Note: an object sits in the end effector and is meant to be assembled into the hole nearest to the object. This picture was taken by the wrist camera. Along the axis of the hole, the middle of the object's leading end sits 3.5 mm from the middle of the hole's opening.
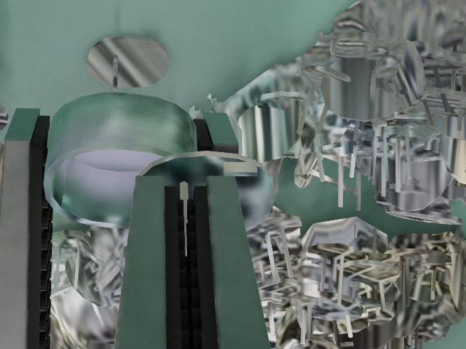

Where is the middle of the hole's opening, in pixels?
(121,188)
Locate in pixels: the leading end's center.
(204,193)
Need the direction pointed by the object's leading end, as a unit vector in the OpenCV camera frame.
[-0.03, -0.61, 0.79]
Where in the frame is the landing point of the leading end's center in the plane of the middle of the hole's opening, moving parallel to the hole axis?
(203,176)
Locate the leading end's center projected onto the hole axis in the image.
(121,204)
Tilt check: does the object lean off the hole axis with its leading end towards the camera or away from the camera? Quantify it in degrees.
5.3° away
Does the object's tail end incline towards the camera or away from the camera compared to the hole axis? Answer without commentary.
towards
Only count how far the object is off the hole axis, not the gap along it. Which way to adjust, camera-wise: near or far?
Far.
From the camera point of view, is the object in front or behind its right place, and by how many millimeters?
In front, 2.5 mm
